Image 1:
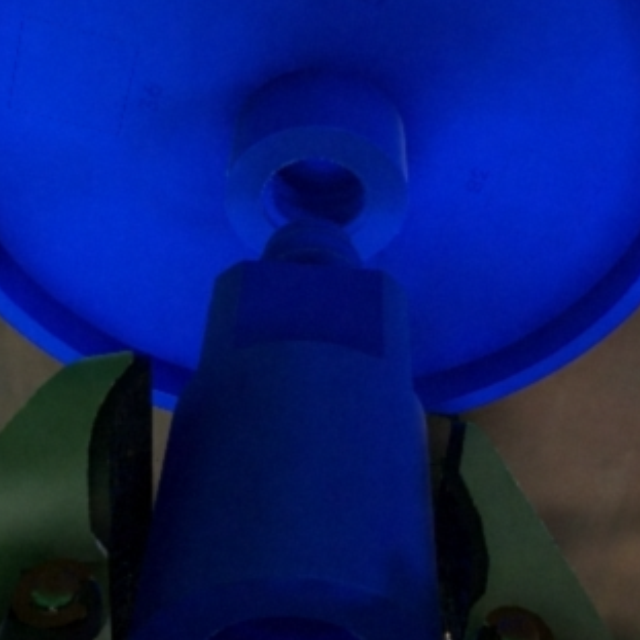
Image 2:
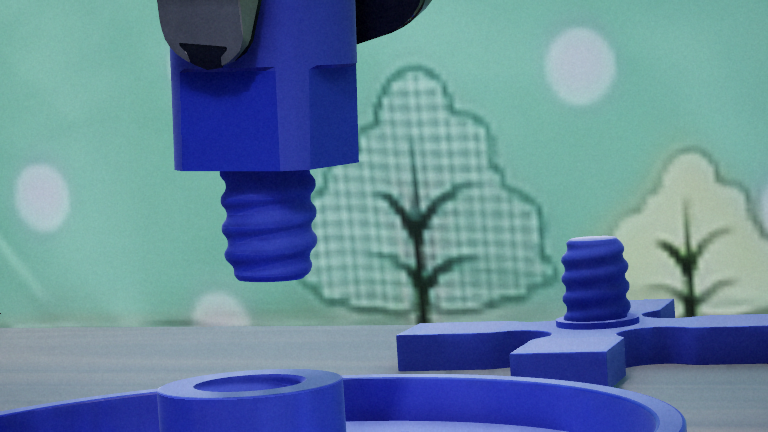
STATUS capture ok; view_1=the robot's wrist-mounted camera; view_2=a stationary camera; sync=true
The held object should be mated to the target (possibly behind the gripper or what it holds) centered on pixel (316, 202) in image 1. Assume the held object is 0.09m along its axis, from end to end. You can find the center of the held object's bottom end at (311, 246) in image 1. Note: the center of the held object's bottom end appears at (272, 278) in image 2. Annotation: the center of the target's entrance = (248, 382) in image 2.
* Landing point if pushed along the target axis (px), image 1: (315, 177)

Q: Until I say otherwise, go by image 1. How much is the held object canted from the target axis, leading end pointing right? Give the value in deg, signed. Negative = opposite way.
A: 0
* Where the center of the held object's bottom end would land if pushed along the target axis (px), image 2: (279, 382)
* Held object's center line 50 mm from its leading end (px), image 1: (300, 434)

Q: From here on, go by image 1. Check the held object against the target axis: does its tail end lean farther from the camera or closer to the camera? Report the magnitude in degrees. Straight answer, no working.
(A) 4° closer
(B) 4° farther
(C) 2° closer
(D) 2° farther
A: C

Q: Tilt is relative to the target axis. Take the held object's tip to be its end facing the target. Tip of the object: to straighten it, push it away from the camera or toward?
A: Toward
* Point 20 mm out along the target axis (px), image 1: (313, 259)

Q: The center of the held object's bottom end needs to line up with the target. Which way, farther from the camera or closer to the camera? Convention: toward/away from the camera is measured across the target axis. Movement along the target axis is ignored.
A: Farther

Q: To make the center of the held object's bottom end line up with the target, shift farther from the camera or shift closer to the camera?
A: Farther
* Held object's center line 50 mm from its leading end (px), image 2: (265, 62)
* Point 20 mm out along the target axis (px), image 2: (243, 297)
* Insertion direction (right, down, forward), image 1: [-0.04, -0.56, 0.83]
